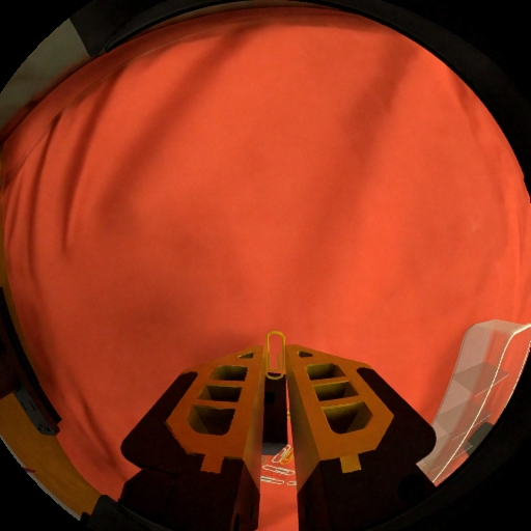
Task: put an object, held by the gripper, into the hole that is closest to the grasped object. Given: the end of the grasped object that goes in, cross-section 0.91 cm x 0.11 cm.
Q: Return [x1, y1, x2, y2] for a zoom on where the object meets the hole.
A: [240, 330, 350, 440]
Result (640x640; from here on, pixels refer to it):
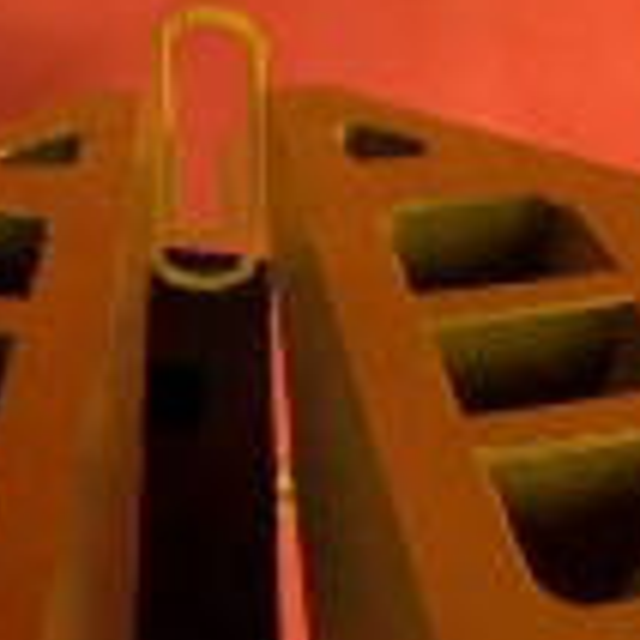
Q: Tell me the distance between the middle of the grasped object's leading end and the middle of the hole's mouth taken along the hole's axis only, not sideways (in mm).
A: 3.6 mm
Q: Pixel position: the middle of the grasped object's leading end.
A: (203,285)
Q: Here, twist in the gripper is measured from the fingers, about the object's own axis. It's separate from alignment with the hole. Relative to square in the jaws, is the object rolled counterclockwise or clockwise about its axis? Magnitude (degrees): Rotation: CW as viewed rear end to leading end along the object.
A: clockwise, 6°
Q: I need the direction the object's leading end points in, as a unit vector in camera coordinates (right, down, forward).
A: [0.05, 0.88, 0.47]
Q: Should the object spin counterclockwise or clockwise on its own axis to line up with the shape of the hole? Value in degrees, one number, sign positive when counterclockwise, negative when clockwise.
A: 4
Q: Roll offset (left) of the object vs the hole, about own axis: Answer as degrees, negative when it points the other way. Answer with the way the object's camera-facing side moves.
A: 4
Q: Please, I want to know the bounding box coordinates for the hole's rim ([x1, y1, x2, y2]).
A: [33, 348, 208, 431]
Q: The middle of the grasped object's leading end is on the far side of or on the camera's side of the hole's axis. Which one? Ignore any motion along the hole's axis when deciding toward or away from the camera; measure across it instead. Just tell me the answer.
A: far side
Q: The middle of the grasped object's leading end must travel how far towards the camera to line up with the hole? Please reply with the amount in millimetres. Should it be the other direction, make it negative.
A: 10.6
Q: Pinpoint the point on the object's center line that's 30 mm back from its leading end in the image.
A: (195,57)
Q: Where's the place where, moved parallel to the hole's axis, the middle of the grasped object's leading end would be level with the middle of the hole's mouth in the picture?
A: (195,306)
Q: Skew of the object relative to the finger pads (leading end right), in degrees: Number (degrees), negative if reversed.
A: 1
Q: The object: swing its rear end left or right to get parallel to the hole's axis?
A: right
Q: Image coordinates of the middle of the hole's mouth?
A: (122,390)
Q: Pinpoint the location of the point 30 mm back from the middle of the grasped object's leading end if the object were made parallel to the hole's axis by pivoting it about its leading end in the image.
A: (285,60)
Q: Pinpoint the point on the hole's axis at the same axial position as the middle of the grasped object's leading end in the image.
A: (129,371)
